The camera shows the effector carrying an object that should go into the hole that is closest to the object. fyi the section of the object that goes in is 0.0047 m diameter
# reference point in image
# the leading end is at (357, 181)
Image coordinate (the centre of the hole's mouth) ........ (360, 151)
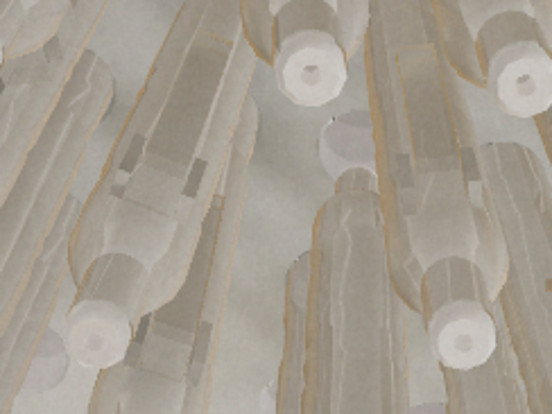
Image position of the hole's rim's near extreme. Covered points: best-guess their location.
(361, 112)

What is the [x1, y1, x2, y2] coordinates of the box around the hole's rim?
[319, 113, 400, 189]

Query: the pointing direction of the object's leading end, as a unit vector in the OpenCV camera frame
[-0.01, -0.45, 0.90]

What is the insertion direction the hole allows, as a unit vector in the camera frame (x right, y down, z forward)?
[0.00, -0.47, 0.88]

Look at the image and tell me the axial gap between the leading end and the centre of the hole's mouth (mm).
18

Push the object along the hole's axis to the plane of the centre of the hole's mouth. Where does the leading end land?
(358, 124)

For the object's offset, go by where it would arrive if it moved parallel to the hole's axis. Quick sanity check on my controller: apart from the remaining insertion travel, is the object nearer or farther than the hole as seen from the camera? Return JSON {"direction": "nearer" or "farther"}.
{"direction": "nearer"}

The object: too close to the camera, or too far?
Too close

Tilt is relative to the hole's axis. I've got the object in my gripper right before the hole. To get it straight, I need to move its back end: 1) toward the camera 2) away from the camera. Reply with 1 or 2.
2
